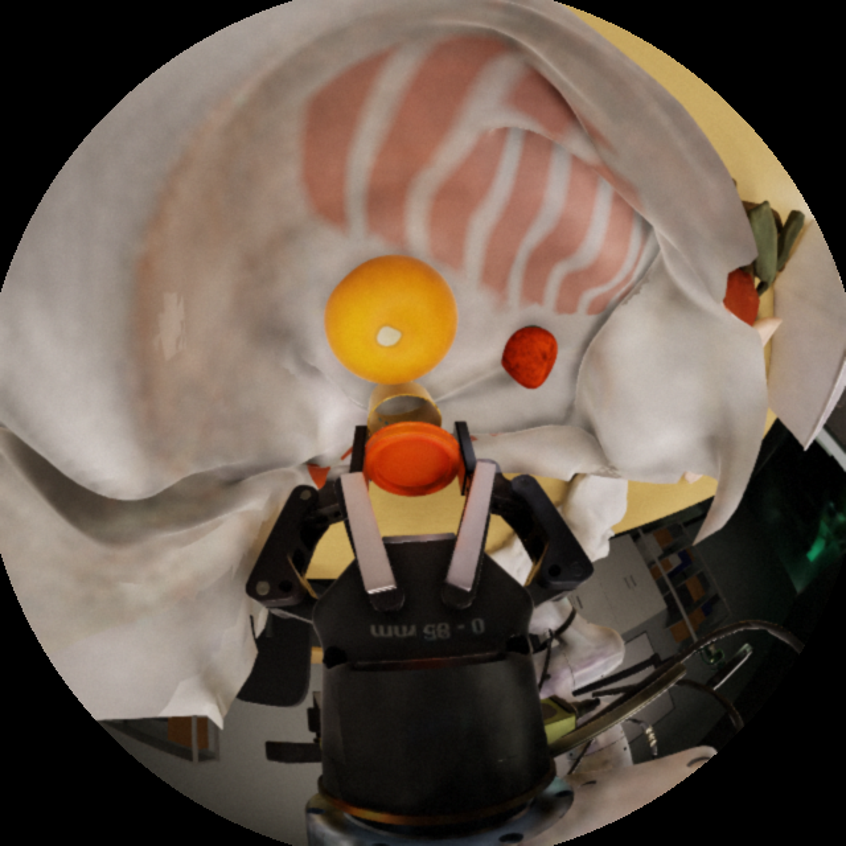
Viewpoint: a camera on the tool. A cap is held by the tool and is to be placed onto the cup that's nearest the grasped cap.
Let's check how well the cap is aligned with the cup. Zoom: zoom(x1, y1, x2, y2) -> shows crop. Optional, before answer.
zoom(340, 360, 500, 520)
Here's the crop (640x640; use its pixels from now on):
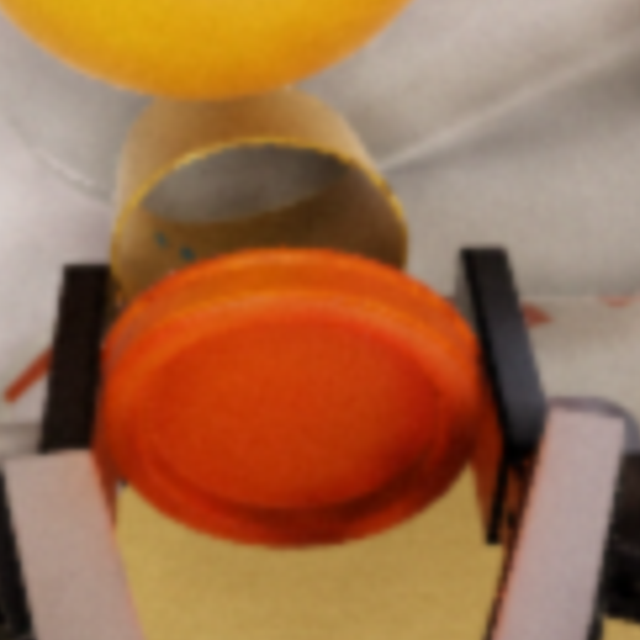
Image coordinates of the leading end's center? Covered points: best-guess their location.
(291, 393)
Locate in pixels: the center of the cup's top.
(262, 260)
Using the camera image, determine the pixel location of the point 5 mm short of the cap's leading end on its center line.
(292, 420)
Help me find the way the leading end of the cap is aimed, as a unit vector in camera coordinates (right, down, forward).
[-0.04, -0.62, 0.79]
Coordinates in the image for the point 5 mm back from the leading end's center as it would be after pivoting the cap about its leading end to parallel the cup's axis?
(296, 420)
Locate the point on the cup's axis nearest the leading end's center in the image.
(286, 391)
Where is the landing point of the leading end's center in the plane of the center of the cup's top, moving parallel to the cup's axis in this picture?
(267, 262)
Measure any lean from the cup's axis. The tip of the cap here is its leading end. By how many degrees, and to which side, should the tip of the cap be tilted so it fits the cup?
7° to the left
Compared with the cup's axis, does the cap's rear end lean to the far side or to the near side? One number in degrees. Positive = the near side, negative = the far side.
2
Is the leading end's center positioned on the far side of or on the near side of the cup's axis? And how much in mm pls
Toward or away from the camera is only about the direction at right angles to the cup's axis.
0.6 mm to the far side
